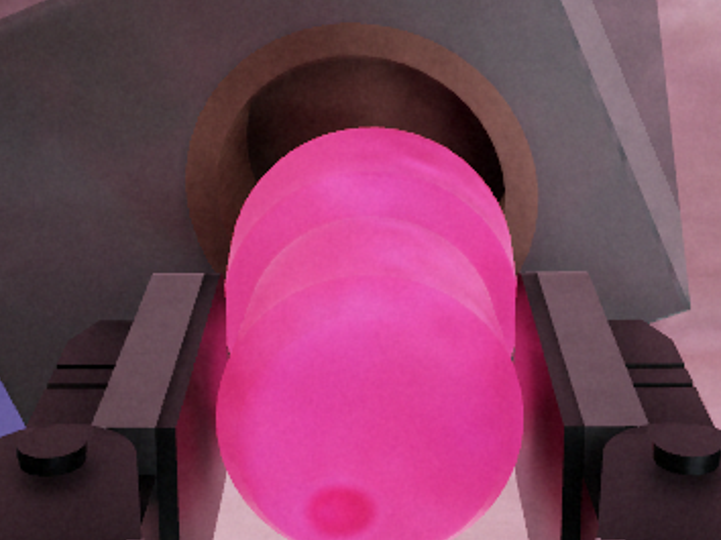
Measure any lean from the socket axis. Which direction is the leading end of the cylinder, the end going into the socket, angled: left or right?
left
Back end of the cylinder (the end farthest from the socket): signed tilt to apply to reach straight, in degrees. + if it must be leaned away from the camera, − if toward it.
6.8°
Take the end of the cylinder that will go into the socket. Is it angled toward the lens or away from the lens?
Away from the lens
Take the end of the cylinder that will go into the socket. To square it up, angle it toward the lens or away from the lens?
Toward the lens
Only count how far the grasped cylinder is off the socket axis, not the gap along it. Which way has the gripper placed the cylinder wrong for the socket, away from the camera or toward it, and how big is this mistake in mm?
Away from the camera, 3.4 mm.
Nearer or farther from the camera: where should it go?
nearer
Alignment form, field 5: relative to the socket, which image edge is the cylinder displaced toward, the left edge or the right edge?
Right edge
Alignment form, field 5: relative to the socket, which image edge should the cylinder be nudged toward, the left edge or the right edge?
Left edge
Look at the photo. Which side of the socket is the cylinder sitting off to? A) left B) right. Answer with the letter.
B
